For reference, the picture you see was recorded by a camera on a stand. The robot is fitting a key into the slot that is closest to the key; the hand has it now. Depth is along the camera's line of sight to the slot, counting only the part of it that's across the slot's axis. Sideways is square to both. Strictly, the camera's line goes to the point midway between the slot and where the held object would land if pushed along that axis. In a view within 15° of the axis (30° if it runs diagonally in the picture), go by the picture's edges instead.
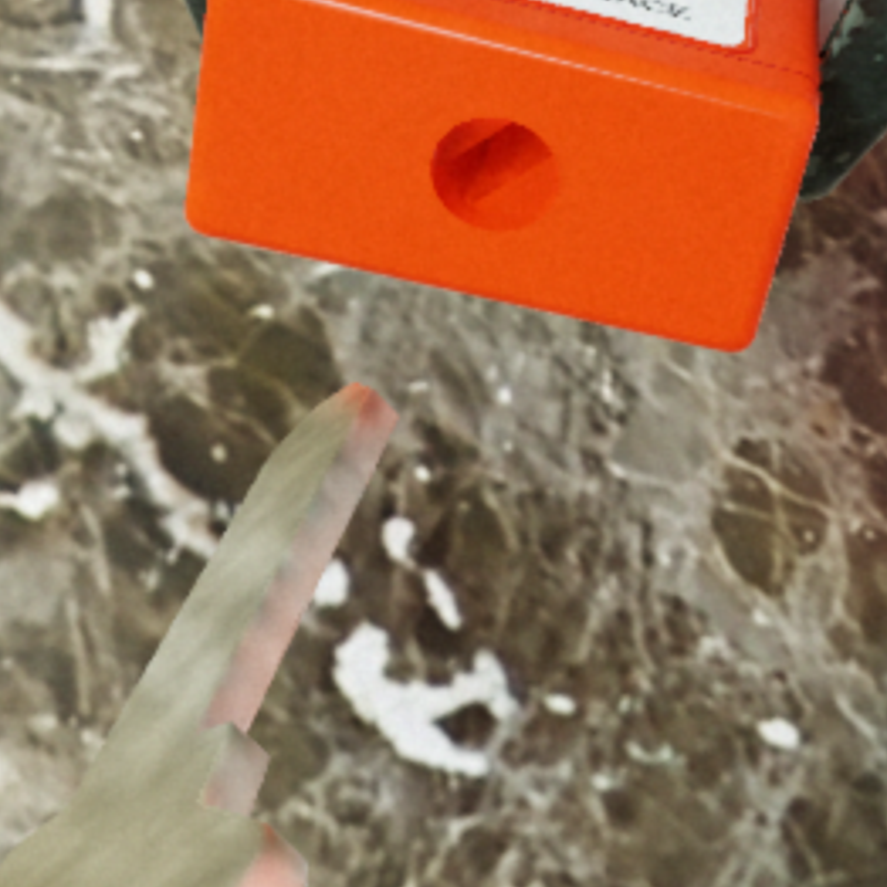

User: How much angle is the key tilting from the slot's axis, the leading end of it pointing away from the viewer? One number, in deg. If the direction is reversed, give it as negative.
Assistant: 1

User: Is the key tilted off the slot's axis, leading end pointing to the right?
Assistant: yes
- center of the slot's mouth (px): (495, 175)
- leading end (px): (349, 406)
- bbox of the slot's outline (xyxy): [430, 117, 559, 231]
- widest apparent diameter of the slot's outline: 131 px
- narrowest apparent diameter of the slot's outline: 112 px
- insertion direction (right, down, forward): [-0.02, -0.53, 0.85]
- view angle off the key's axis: 36°
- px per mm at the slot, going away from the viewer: 13.4
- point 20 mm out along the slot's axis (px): (445, 339)
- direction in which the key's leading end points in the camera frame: [0.05, -0.48, 0.87]
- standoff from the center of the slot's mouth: 28.3 mm
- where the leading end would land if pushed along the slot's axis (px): (439, 160)
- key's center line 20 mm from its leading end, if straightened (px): (256, 664)
